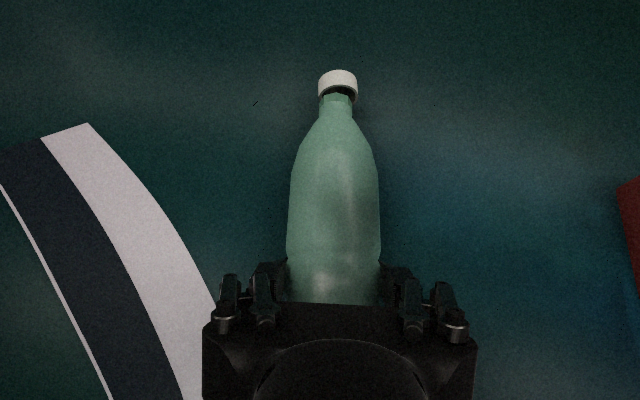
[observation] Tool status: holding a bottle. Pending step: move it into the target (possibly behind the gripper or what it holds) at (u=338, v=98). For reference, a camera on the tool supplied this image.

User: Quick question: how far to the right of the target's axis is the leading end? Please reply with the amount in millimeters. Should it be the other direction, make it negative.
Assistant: -2.3
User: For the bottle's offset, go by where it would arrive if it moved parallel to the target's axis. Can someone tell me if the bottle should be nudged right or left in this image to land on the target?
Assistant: It should be nudged right.
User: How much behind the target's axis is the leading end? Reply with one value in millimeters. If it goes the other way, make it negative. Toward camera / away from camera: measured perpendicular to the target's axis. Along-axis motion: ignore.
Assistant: 0.7
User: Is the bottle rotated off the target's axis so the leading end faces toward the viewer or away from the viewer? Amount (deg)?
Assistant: Away, 1°
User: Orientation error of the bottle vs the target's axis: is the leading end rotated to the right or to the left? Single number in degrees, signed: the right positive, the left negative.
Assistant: 4
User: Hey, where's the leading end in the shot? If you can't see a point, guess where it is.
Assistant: (335, 103)
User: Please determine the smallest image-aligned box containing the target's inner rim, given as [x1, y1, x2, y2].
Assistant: [321, 86, 355, 108]
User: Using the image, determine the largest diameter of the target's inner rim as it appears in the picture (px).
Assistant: 34 px
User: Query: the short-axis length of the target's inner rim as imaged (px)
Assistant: 22 px
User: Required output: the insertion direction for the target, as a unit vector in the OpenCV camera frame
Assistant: [-0.03, -0.92, 0.40]
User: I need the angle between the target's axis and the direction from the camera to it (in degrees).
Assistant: 51°
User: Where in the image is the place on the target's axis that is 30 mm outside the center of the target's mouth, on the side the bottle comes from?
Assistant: (340, 130)
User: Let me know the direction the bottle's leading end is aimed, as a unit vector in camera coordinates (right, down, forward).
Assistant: [0.03, -0.91, 0.41]
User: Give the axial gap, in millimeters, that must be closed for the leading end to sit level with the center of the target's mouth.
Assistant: 4.3 mm
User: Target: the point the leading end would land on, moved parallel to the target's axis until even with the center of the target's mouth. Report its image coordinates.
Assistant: (335, 98)
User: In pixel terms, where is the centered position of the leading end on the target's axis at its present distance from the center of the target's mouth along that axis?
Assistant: (338, 102)
